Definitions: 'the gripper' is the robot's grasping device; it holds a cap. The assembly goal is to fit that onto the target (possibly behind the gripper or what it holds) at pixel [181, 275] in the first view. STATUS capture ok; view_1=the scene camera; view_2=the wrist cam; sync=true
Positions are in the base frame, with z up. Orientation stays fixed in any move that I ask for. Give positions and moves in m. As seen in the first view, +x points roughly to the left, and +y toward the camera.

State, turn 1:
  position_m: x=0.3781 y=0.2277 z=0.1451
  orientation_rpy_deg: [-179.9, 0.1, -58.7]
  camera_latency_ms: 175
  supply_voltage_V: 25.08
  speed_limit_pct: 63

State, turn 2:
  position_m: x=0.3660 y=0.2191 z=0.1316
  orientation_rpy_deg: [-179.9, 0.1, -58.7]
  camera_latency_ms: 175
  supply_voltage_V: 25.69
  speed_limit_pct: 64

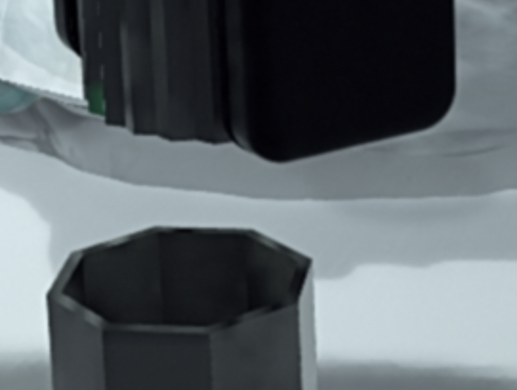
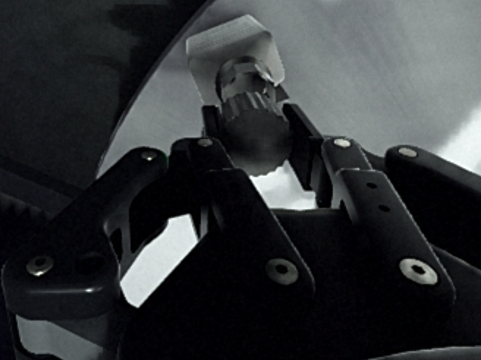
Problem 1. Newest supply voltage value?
25.69 V
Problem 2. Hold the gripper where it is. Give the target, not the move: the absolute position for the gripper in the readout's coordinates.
x=0.3660 y=0.2191 z=0.1316
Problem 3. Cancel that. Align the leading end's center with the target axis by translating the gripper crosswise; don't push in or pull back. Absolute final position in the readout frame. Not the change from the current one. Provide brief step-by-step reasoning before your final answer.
Now at x=0.3660 y=0.2191 z=0.1316
Move by x=0.0079 y=-0.0005 z=0.0000
x: 0.3660 + 0.0079 = 0.3739
y: 0.2191 - 0.0005 = 0.2186
z: 0.1316 + 0.0000 = 0.1316
Answer: x=0.3739 y=0.2186 z=0.1316
